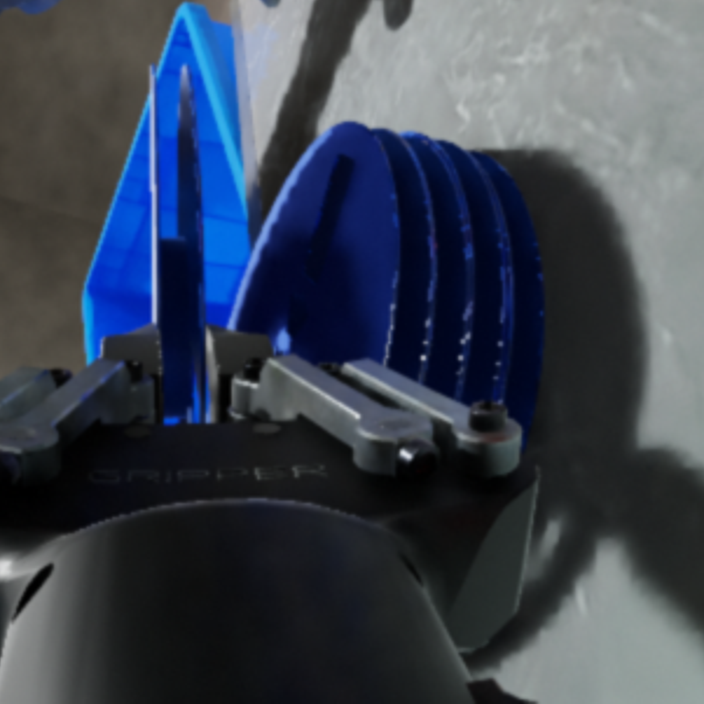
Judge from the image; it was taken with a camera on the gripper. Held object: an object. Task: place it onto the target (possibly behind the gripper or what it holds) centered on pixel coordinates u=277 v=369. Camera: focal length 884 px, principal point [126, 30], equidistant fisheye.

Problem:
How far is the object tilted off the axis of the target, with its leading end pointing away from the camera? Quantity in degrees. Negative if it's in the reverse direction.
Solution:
-8.5
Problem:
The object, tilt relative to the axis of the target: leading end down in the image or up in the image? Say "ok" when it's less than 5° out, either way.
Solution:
Up
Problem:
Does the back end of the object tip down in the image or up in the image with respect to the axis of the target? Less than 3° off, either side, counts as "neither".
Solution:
Down
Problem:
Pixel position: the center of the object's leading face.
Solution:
[189, 327]
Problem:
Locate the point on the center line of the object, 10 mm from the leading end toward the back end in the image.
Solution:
[159, 328]
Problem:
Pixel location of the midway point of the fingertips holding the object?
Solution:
[179, 331]
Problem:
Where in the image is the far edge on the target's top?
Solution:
[219, 353]
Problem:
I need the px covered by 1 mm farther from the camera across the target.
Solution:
0.9
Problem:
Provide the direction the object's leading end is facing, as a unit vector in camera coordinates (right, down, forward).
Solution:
[1.00, -0.01, -0.02]
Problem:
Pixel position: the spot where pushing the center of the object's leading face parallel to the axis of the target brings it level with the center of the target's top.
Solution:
[283, 349]
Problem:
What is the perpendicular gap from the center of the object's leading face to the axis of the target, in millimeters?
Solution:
7.2
